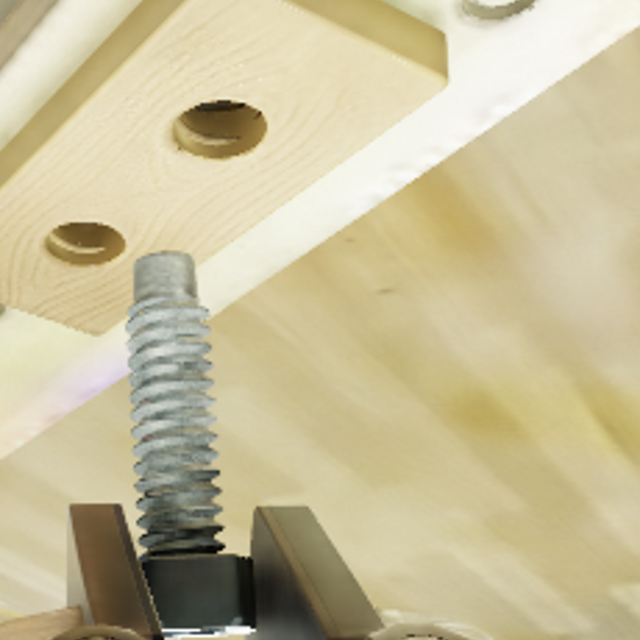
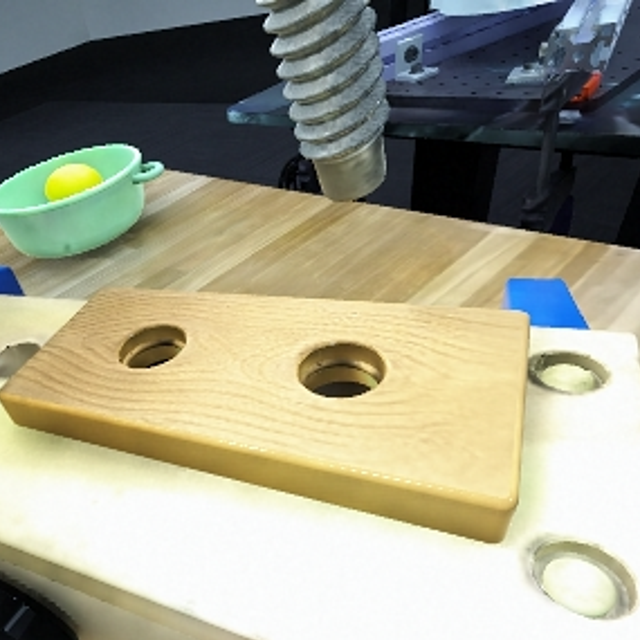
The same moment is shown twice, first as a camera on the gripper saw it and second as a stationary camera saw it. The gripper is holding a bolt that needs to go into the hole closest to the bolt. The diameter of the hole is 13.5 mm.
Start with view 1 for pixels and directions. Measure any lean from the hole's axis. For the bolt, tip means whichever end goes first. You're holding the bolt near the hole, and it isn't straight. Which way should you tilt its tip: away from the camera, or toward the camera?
away

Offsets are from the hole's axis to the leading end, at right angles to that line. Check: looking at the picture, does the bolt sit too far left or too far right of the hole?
Too far left

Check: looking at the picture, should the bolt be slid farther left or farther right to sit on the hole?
Farther right

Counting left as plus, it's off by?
7.4 mm

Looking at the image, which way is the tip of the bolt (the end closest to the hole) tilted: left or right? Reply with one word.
left

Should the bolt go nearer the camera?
No
